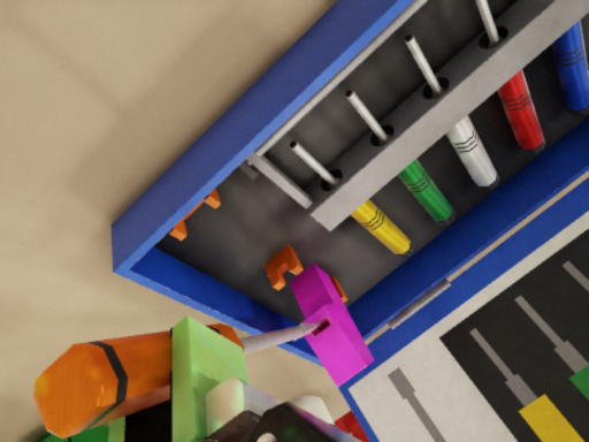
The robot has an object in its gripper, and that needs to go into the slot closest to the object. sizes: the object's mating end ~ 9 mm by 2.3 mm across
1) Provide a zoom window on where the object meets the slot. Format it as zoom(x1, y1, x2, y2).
zoom(250, 260, 370, 380)
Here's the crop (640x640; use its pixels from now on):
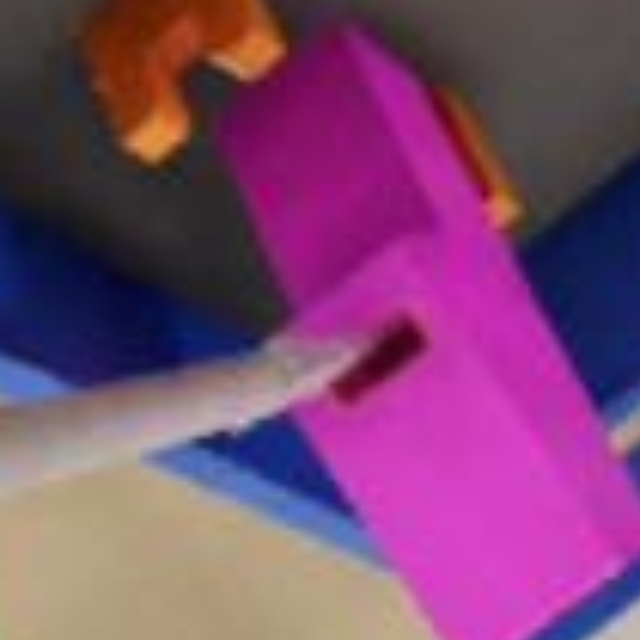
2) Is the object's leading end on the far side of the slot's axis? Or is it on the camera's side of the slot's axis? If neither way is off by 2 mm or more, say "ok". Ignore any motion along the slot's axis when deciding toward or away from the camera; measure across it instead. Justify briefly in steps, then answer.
Leading end at [340, 362], slot at [373, 357]
Gap along the axis ≈ 2.4 mm
Pushed straight in, it lands at [348, 360]
Its miss has a component of 25.3 px away from the camera
Scale that way ≈ 9.03 px/mm
Offset = 25.3 / 9.03 = 2.8 mm
Final answer: Far side
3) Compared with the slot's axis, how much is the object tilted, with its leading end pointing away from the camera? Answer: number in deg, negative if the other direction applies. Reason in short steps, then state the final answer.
If it were straight, the object would be seen about 20° from end-on
It's seen about 19° from end-on
Its tail end leans 20 - 19 = 1° towards the camera, so its leading end points away from the camera
Final answer: 1
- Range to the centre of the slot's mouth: 25.4 cm
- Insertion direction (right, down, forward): [0.37, 0.13, 0.92]
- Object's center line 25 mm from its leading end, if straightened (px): [252, 387]
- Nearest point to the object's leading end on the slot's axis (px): [366, 359]
